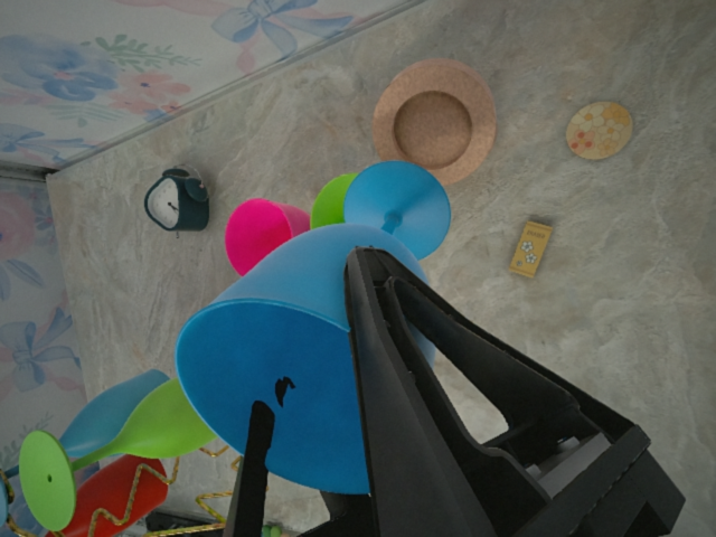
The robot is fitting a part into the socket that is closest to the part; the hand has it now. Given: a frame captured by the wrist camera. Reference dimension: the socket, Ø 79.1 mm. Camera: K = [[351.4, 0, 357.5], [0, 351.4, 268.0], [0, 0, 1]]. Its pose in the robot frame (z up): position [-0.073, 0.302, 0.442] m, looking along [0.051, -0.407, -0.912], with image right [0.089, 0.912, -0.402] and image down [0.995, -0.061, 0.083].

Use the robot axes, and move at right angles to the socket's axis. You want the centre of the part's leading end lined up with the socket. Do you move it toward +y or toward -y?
+y

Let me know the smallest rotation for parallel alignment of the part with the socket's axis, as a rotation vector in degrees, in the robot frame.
[2, 13, -2]

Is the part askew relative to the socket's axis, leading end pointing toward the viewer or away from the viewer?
Away

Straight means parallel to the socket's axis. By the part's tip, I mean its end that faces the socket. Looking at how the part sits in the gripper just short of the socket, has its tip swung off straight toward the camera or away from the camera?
Its tip has swung 13° away from the camera.

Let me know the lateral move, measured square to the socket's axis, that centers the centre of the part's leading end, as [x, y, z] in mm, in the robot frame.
[3.8, 5.2, -2.9]
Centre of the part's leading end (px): [395, 215]
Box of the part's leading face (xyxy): [344, 160, 450, 262]
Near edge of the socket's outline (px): [444, 92]
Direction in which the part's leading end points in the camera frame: [0.28, -0.48, 0.83]
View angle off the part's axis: 24°
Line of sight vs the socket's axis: 23°

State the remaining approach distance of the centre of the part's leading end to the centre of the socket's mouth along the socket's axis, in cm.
Hard to tell from this far: probably 13.20 to 17.10 cm. A closer look would settle it.
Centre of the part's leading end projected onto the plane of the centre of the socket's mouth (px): [424, 129]
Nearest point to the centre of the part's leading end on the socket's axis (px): [404, 219]
